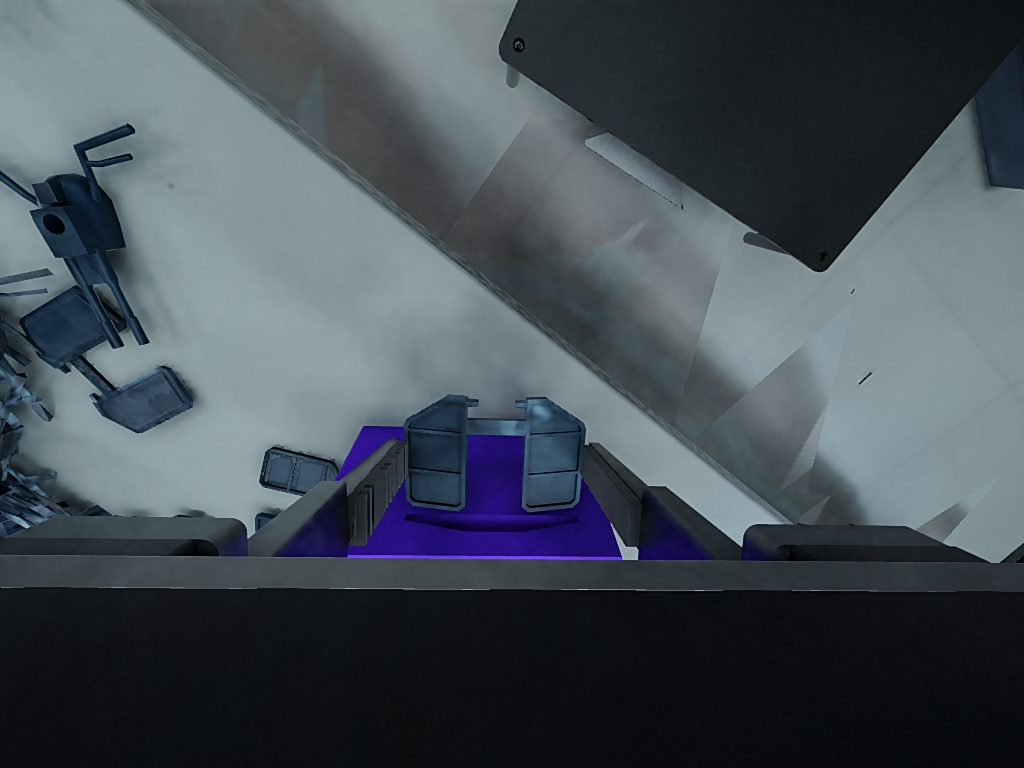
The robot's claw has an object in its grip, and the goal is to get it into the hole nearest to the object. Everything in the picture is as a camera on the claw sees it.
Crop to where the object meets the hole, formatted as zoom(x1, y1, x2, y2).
zoom(370, 300, 670, 600)
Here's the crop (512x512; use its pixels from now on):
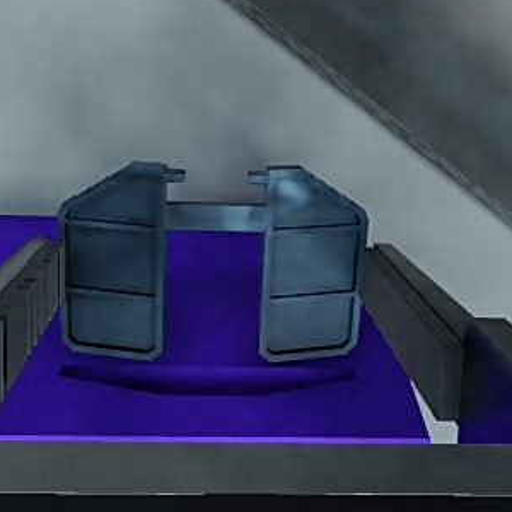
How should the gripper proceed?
Swing the object's rear end 10 degrees toward the viewer, pivoting on its leading end. Move the object 2.5 mm toward the viewer. Then guide it straight in.
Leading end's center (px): (210, 353)
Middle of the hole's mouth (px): (210, 380)
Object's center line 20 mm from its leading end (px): (213, 270)
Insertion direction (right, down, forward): [-0.05, 0.90, 0.44]
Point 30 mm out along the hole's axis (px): (214, 267)
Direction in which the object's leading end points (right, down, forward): [-0.04, 0.96, 0.27]
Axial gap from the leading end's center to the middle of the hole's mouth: 5.3 mm
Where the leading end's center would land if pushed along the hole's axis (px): (209, 372)
